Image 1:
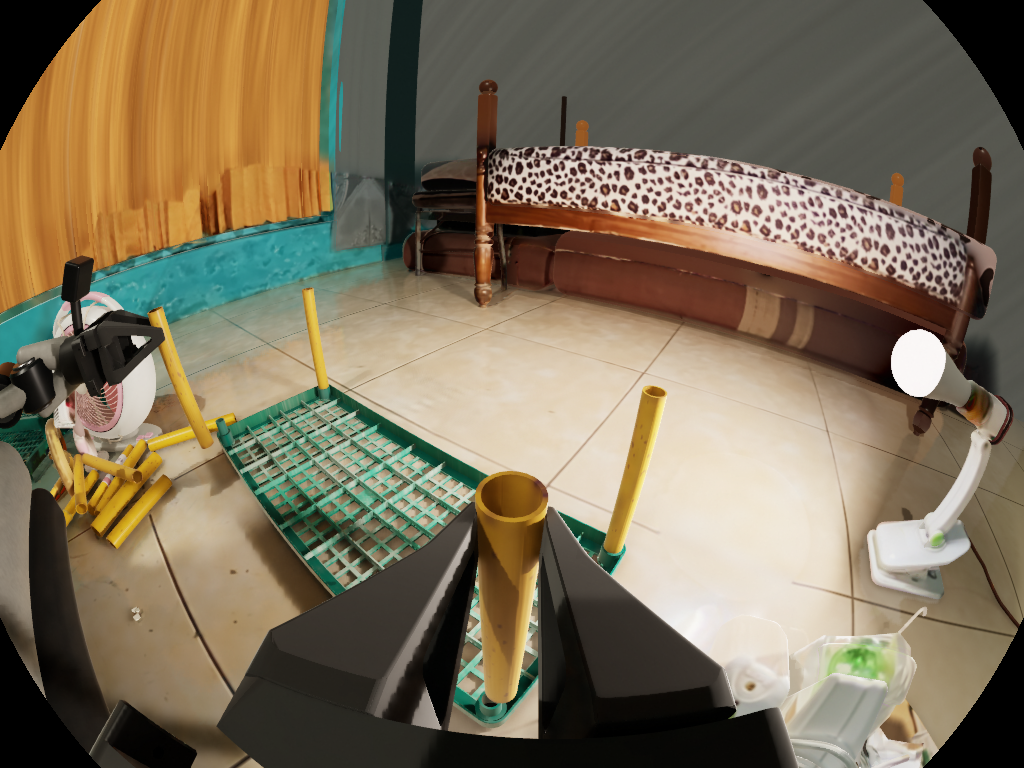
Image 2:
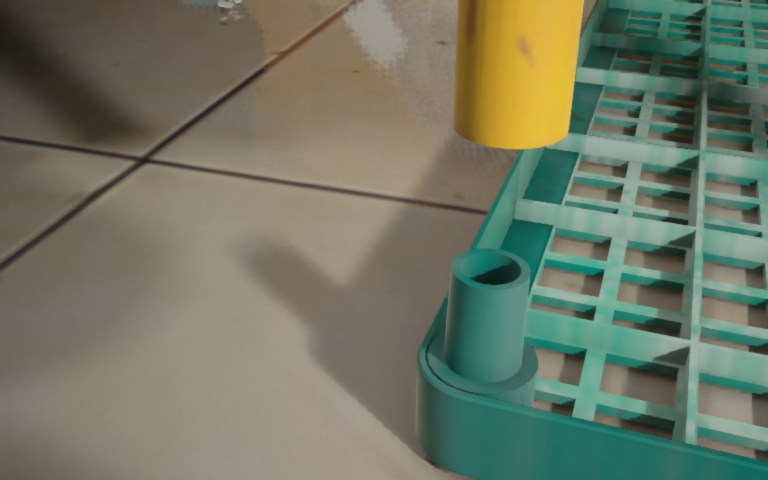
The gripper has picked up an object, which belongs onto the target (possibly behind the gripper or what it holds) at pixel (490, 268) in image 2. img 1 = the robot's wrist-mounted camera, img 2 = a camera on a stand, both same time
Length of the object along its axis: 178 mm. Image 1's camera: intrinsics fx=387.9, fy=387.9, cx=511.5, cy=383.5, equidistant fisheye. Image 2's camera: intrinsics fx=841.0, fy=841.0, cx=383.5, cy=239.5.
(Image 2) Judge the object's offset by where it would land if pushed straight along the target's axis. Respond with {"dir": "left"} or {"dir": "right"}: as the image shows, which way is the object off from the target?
{"dir": "right"}

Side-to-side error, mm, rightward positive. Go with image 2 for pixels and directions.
1.1 mm

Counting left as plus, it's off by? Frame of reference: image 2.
-1.1 mm

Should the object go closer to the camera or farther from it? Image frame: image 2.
Farther

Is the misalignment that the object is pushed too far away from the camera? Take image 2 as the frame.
No
